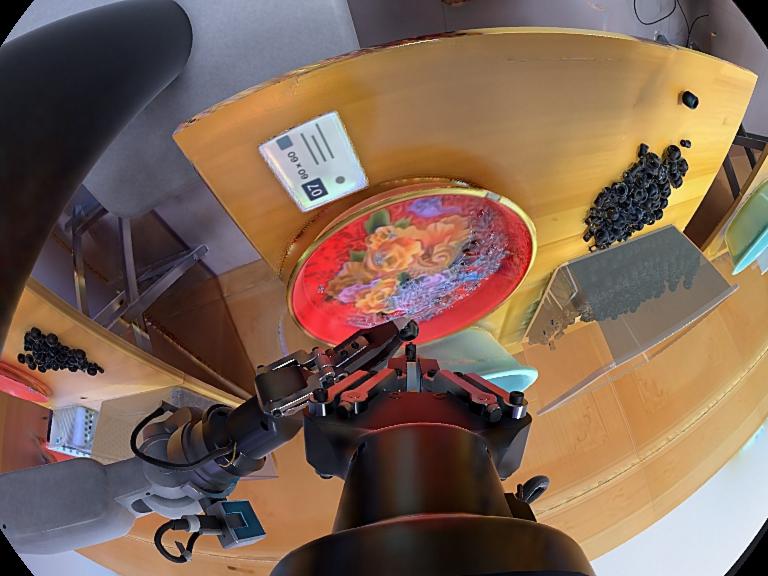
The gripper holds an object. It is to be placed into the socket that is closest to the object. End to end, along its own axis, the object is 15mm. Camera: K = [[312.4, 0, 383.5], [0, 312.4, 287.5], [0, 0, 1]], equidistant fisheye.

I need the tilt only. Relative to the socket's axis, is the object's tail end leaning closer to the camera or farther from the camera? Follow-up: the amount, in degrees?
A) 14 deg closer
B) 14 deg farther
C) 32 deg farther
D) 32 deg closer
B

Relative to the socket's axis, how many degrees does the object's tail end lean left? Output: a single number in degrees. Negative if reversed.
17
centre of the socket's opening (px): (409, 338)
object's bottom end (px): (410, 342)
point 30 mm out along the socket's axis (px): (419, 374)
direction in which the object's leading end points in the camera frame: [0.04, -0.95, 0.31]
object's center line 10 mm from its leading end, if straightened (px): (414, 354)
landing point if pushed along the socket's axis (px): (409, 337)
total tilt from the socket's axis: 22 deg
